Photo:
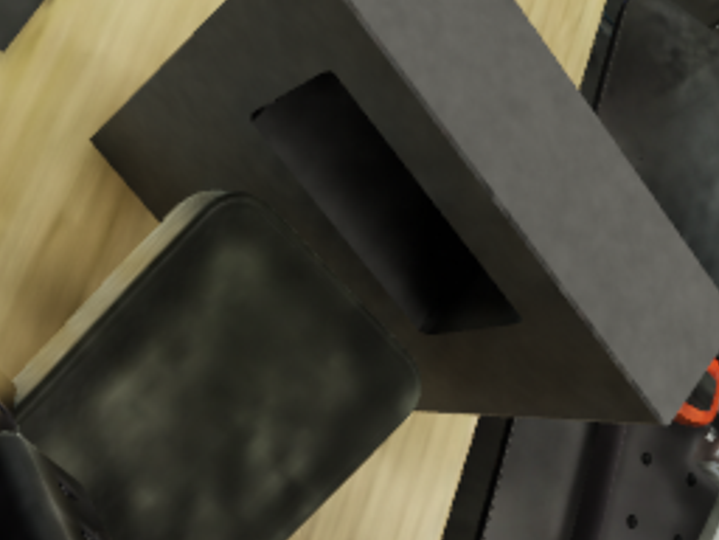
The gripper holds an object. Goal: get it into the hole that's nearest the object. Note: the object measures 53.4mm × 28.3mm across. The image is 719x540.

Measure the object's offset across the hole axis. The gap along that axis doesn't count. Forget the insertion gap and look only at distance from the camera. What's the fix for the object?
Move it toward the camera.

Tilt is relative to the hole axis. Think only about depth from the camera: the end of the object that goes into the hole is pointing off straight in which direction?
Toward the camera

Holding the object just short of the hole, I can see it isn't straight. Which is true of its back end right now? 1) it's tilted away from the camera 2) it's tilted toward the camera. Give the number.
1
